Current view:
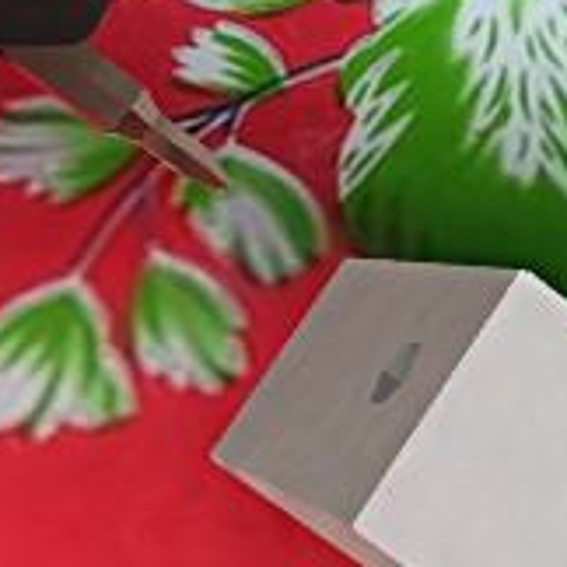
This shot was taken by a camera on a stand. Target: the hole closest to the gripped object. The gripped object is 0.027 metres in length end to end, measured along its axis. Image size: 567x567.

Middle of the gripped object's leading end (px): [228, 186]
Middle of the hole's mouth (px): [395, 373]
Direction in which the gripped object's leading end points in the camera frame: [0.76, 0.59, 0.26]
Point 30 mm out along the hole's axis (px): [64, 128]
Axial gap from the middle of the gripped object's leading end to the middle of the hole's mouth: 18.8 mm
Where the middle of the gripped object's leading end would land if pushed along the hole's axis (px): [433, 340]
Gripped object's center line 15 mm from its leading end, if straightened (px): [53, 56]
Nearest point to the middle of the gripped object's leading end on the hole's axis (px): [192, 222]

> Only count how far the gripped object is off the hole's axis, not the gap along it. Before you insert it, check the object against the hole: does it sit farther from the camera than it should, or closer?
Closer

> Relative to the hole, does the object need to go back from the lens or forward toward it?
Back from the lens, 2.7 mm.
